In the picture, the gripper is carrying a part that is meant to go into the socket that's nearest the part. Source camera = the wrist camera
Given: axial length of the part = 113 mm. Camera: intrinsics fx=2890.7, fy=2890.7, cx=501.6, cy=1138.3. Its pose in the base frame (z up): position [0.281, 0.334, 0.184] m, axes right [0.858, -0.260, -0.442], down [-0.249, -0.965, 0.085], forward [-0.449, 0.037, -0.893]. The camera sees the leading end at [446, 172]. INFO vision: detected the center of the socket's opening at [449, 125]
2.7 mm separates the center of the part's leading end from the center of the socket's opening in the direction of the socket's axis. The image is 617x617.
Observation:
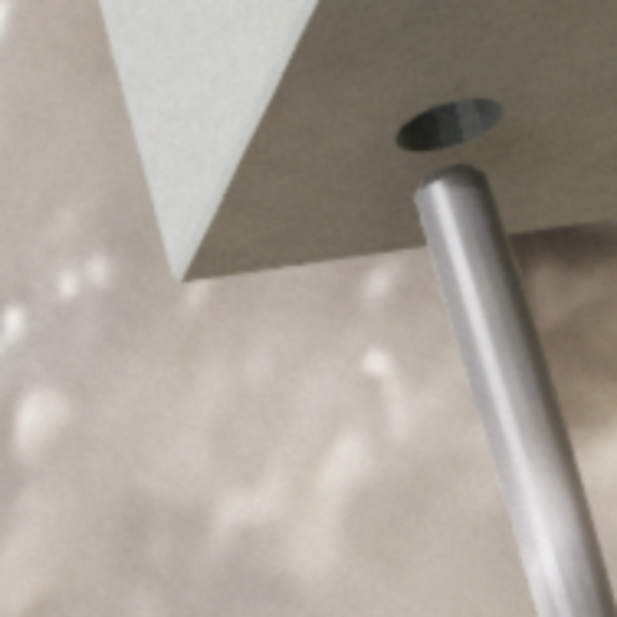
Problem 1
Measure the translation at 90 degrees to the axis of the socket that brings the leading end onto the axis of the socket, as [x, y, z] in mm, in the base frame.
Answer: [0.7, 0.0, -0.6]
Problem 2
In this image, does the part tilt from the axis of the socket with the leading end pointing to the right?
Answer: No
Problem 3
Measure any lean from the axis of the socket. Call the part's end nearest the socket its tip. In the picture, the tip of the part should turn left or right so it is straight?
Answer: right
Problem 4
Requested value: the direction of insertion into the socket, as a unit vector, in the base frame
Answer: [0.00, 1.00, 0.00]
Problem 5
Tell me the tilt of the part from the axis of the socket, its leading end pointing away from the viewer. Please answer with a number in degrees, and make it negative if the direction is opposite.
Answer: -4
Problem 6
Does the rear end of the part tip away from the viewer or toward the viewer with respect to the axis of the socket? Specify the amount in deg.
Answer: Away, 4 degrees
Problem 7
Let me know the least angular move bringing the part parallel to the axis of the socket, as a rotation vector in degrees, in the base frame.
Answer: [-5, 0, 0]
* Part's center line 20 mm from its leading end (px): [550, 509]
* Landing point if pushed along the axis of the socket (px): [434, 127]
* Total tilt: 5 degrees
